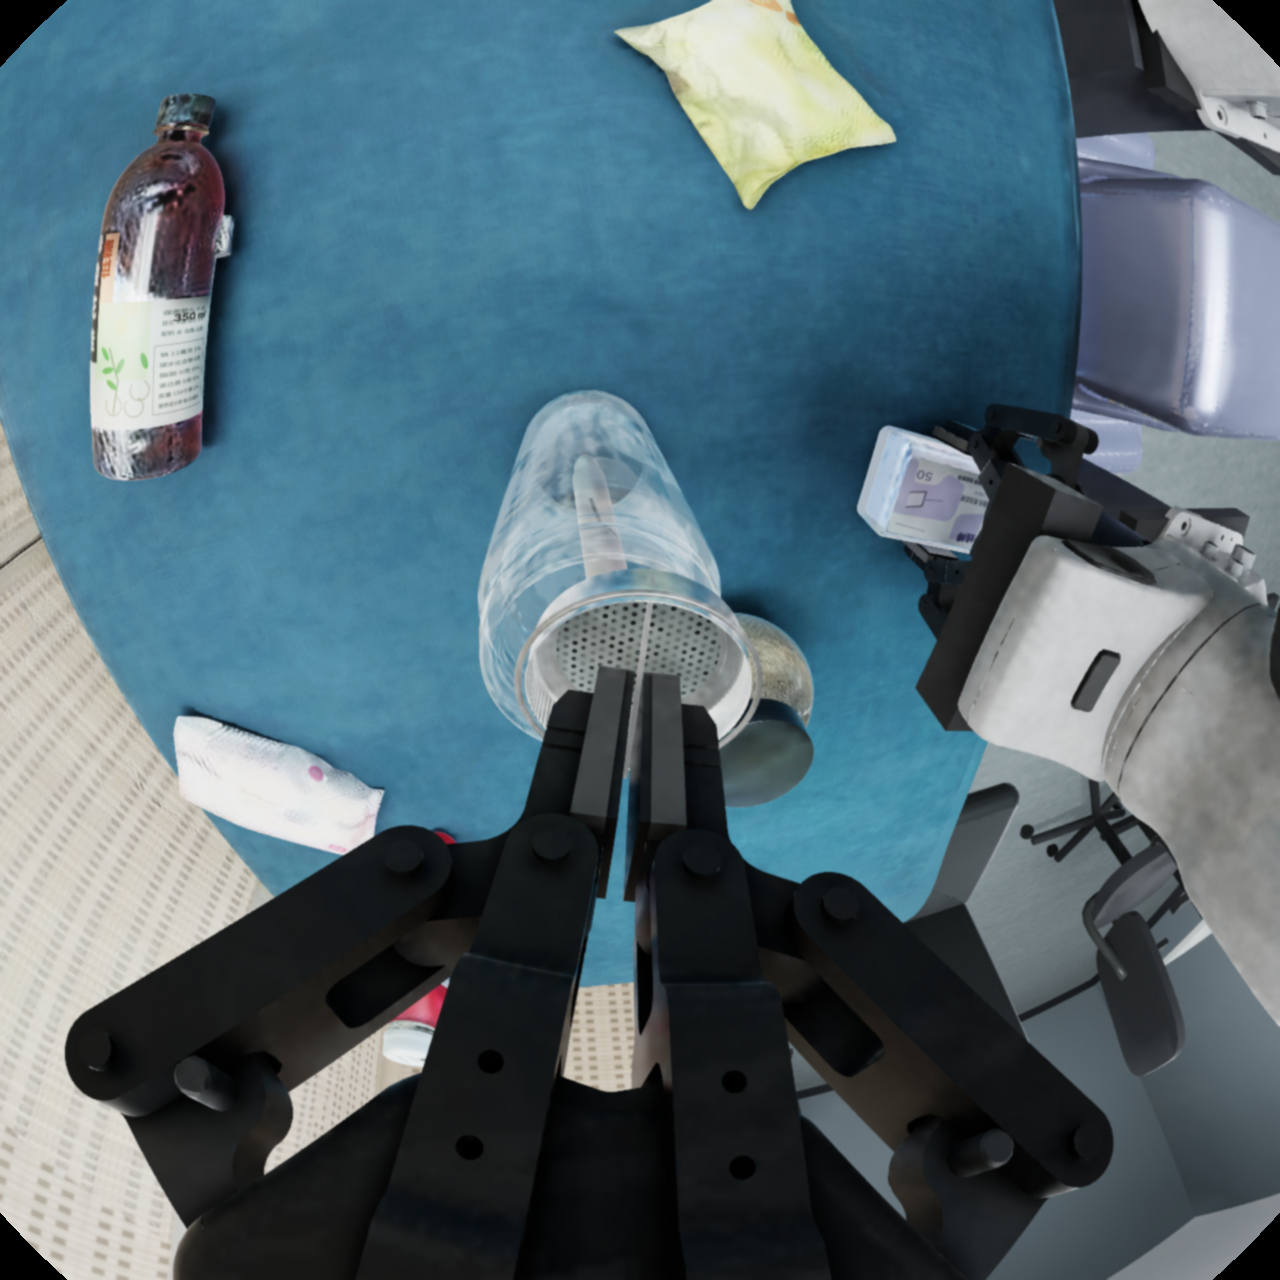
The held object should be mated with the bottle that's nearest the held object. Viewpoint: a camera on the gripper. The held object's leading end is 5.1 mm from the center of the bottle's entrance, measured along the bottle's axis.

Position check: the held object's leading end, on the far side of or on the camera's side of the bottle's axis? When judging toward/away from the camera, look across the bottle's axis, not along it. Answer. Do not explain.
Camera's side
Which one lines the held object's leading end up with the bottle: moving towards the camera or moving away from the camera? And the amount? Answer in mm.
6.1 mm away
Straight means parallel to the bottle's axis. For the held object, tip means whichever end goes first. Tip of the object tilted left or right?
Right
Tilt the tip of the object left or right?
Left
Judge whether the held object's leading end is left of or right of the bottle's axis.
Right
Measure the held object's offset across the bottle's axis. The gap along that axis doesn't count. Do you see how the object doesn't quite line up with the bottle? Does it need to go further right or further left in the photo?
It needs to go further left.
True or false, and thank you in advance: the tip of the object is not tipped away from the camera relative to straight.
True
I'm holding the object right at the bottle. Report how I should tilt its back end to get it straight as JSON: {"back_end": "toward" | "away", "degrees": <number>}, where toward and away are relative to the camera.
{"back_end": "toward", "degrees": 5}
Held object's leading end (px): (638, 651)
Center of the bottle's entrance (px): (605, 664)
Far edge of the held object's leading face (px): (646, 718)
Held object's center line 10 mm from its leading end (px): (638, 682)
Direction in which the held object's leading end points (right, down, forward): [-0.01, -0.63, 0.77]
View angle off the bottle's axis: 36°
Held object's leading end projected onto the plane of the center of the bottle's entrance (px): (636, 638)
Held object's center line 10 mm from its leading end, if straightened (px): (643, 678)
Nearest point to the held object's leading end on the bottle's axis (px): (607, 677)
